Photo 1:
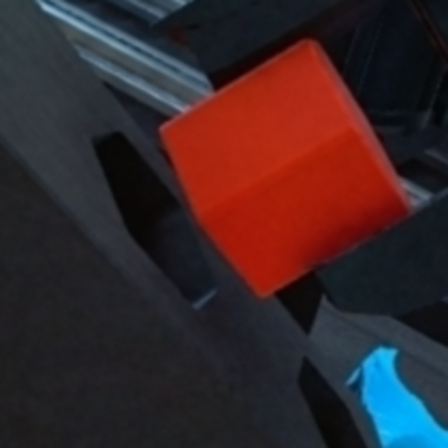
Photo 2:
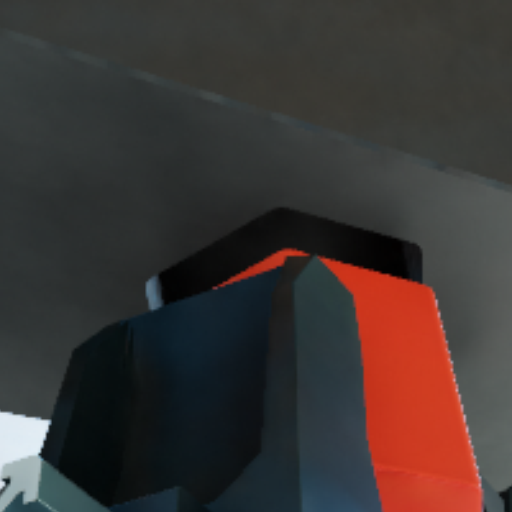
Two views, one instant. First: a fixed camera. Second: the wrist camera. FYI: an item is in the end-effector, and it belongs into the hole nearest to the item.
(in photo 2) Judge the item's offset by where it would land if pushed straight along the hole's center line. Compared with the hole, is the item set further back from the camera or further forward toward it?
Further forward
